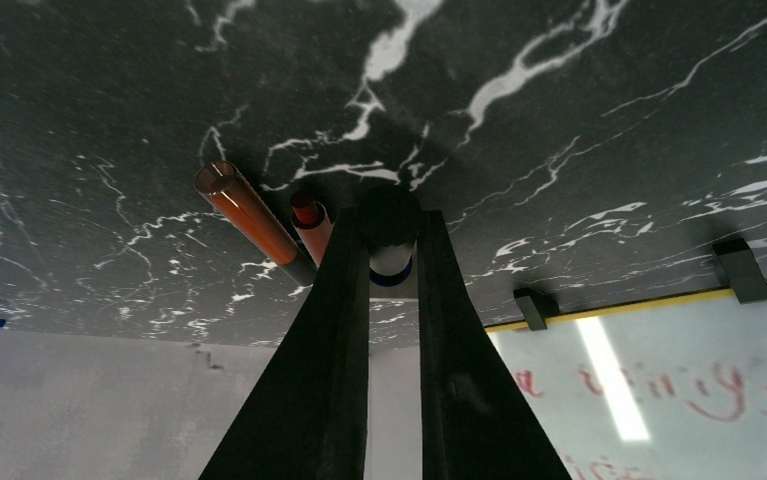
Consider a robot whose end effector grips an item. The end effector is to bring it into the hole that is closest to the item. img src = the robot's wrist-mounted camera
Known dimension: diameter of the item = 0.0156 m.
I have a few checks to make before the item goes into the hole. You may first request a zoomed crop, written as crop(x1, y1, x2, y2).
crop(310, 190, 440, 320)
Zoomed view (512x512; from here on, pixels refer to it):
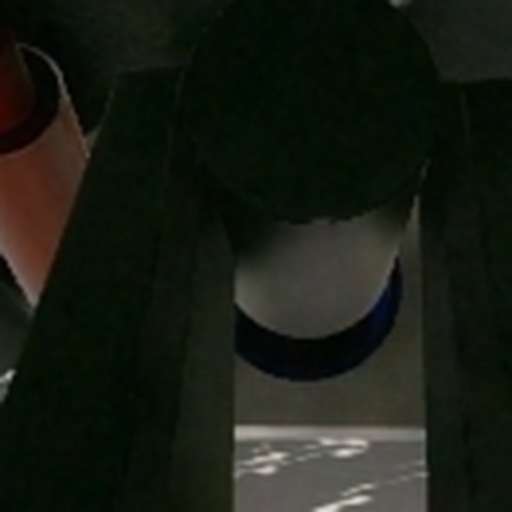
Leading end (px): (306, 254)
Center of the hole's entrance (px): (304, 282)
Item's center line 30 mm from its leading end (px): (310, 146)
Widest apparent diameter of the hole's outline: 171 px
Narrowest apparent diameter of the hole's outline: 169 px
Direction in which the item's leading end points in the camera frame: [0.01, 0.29, 0.96]
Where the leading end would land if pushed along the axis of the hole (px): (303, 283)
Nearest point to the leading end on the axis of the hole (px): (307, 253)
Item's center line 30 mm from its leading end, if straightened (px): (314, 168)
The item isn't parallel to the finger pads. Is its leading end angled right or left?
Left
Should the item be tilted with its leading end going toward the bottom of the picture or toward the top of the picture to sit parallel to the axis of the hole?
Up
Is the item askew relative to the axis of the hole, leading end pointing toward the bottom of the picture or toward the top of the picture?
Down
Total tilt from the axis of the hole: 3 deg
